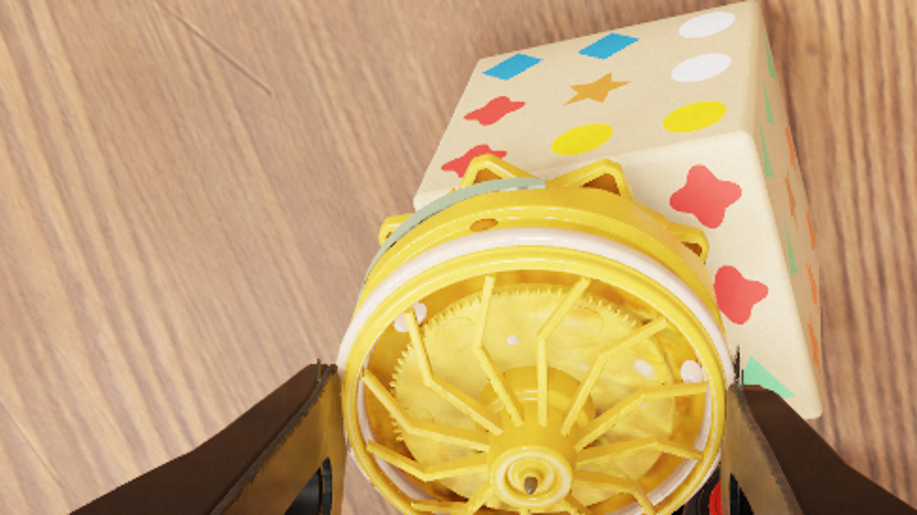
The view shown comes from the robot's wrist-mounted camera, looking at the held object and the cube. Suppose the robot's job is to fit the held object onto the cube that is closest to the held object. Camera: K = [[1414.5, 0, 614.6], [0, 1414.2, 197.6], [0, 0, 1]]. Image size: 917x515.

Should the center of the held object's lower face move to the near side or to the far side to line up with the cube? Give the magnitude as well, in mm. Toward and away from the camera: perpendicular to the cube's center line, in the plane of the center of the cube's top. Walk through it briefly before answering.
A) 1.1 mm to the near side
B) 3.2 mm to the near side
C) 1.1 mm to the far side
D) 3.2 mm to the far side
Leading end at [542, 302], cube at [624, 314]
Gap along the axis ≈ 6.2 mm
Pushed straight on, it lands at [549, 279]
Its miss has a component of 18.2 px to the near side
Scale that way ≈ 5.76 px/mm
Offset = 18.2 / 5.76 = 3.2 mm
Answer: D

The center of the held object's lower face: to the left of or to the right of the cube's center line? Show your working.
Leading end at [542, 302], cube at [624, 314]
Gap along the axis ≈ 6.2 mm
Pushed straight on, it lands at [549, 279]
Its miss has a component of 80.6 px left
Scale that way ≈ 6.92 px/mm
Offset = 80.6 / 6.92 = 11.6 mm
Answer: Left

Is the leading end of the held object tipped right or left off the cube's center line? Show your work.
Leading end at [542, 302]
30 mm back along its center line: [533, 444]
If it were straight, that would be at [506, 438]
The difference has a component of 27.6 px right
At about 8.21 px/mm, that's 27.6 / 8.21 = 3.4 mm
Its back end leans asin(3.4 / 30) = 7° that way, so its leading end points left
Answer: Left

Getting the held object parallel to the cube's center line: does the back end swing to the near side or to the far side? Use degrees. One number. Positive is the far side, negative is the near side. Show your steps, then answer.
Leading end at [542, 302]
30 mm back along its center line: [533, 444]
If it were straight, that would be at [506, 438]
The difference has a component of 1.2 px to the far side
At about 6.38 px/mm, that's 1.2 / 6.38 = 0.2 mm
Its back end leans asin(0.2 / 30) = 0° that way
Answer: 0

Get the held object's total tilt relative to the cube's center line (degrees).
6
